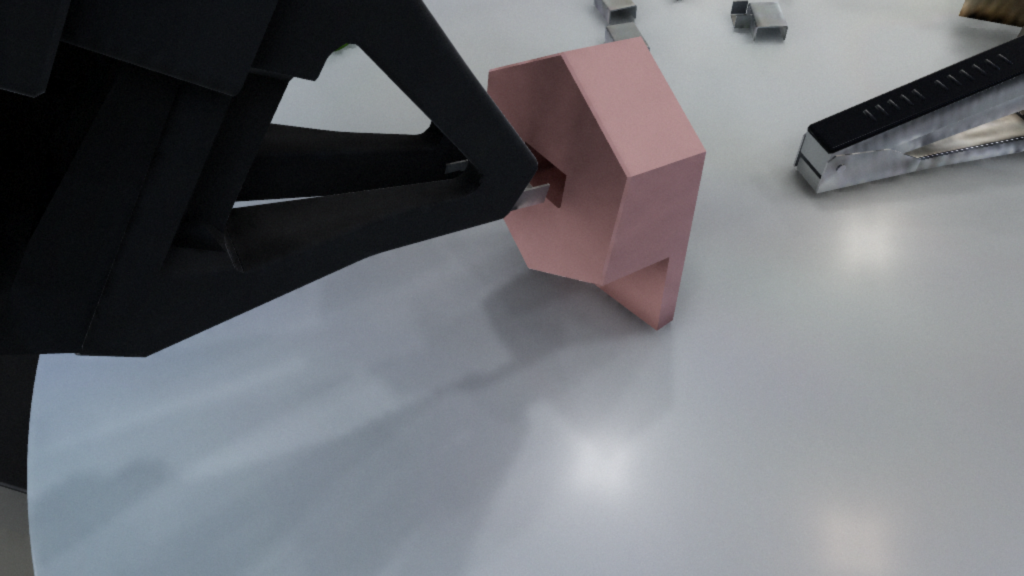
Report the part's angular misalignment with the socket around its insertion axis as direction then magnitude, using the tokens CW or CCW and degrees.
CW 11
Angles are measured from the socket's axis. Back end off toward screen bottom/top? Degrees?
Toward screen top, 3°
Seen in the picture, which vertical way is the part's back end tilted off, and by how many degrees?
Up, 3°
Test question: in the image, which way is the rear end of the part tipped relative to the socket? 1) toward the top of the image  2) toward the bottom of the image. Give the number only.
1
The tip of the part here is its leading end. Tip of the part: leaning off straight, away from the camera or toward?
Toward
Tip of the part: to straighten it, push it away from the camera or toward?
Away
